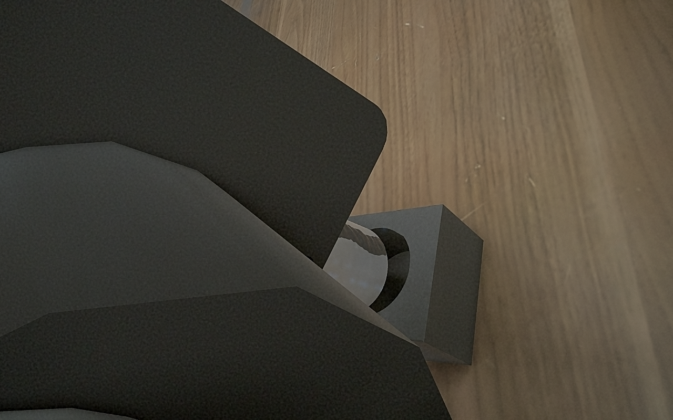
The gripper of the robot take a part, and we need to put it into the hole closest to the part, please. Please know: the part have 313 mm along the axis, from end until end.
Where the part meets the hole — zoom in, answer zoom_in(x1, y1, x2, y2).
zoom_in(270, 190, 460, 380)
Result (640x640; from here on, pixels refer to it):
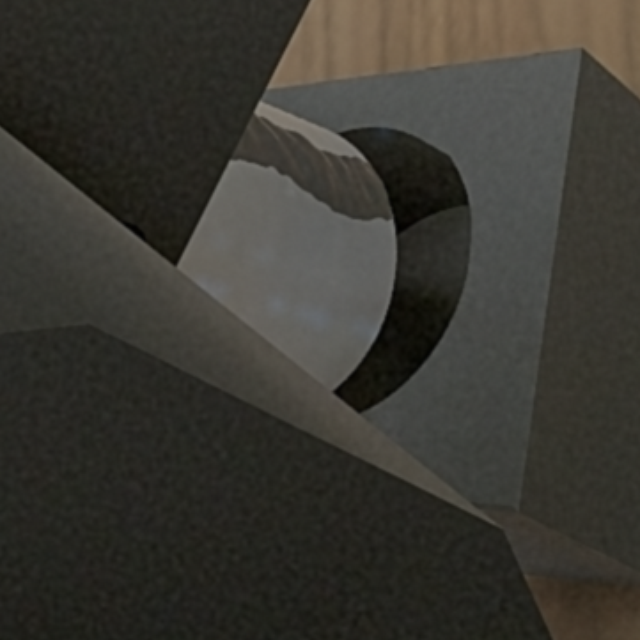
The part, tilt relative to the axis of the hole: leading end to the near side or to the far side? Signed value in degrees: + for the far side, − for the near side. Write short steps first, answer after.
If it were straight, the part would be seen about 44° from end-on
It's seen about 38° from end-on
Its back end leans 44 - 38 = 6° to the near side, so its leading end points to the far side
Final answer: 6
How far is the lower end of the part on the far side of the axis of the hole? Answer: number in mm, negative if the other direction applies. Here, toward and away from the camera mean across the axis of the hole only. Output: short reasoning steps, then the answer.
Leading end at (271, 271), hole at (333, 271)
Gap along the axis ≈ 4.7 mm
Pushed straight in, it lands at (290, 281)
Its miss has a component of 33.1 px to the far side
Scale that way ≈ 4.85 px/mm
Offset = 33.1 / 4.85 = 6.8 mm
Final answer: 6.8
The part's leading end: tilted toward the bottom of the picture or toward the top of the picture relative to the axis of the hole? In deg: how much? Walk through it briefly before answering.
Leading end at (271, 271)
10 mm back along its center line: (230, 258)
If it were straight, that would be at (230, 247)
The difference has a component of 9.4 px toward the bottom of the picture
At about 6.81 px/mm, that's 9.4 / 6.81 = 1.4 mm
Its back end leans asin(1.4 / 10) = 8° that way, so its leading end points toward the top of the picture
Final answer: up, 8°
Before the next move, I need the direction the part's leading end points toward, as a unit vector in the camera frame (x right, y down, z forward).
[0.62, 0.27, 0.74]
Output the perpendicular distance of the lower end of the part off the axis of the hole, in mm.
8.3 mm
